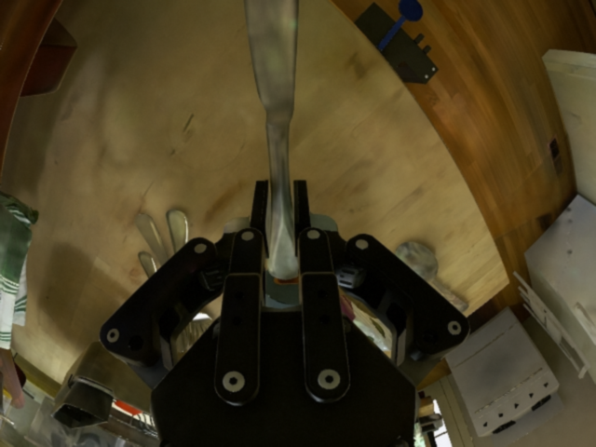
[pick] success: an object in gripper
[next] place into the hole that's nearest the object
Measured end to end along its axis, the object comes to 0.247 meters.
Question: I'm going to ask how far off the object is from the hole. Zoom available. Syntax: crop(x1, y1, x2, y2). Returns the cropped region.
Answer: crop(190, 180, 370, 360)
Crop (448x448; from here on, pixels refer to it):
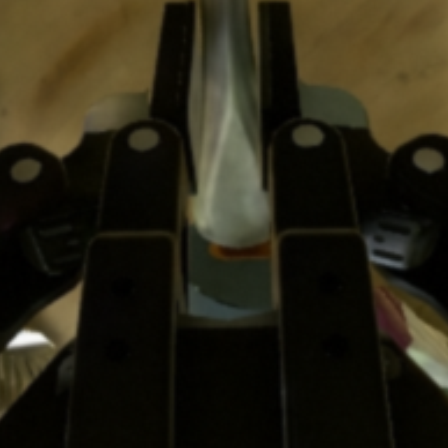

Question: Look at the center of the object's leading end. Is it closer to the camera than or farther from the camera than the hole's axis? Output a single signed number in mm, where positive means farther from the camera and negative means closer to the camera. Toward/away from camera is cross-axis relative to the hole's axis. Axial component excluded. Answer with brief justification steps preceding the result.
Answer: Leading end at (241, 244), hole at (263, 247)
Gap along the axis ≈ 12.2 mm
Pushed straight in, it lands at (242, 273)
Its miss has a component of 25.6 px closer to the camera
Scale that way ≈ 2.13 px/mm
Offset = 25.6 / 2.13 = 12.0 mm
Final answer: -12.0

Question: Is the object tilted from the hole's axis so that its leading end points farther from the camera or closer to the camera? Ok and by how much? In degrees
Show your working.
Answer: If it were straight, the object would be seen about 49° from end-on
It's seen about 37° from end-on
Its rear end leans 49 - 37 = 12° closer to the camera, so its leading end points farther from the camera
Final answer: farther, 12°
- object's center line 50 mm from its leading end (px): (232, 121)
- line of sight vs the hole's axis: 48°
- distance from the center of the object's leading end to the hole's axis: 13.8 mm
